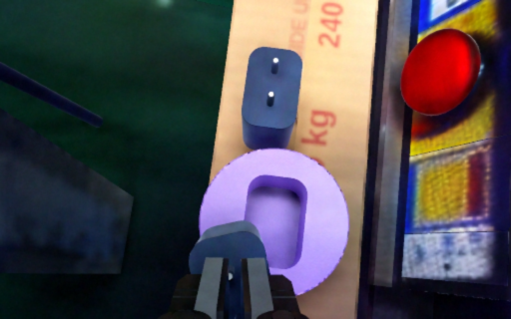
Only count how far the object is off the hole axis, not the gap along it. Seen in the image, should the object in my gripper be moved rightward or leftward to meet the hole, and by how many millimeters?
Rightward, 15.6 mm

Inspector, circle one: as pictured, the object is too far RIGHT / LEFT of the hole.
Left

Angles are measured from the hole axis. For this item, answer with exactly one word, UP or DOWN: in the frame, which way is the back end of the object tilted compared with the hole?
DOWN

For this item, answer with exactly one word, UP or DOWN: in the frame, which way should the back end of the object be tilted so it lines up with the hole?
UP

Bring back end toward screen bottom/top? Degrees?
Toward screen top, 10°

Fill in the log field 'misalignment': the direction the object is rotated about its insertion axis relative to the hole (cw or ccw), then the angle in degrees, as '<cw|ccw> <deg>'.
ccw 20

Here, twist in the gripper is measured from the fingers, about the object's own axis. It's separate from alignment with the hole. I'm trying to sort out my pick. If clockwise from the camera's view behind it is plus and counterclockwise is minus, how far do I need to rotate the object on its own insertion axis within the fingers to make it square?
13°

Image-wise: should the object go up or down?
Up
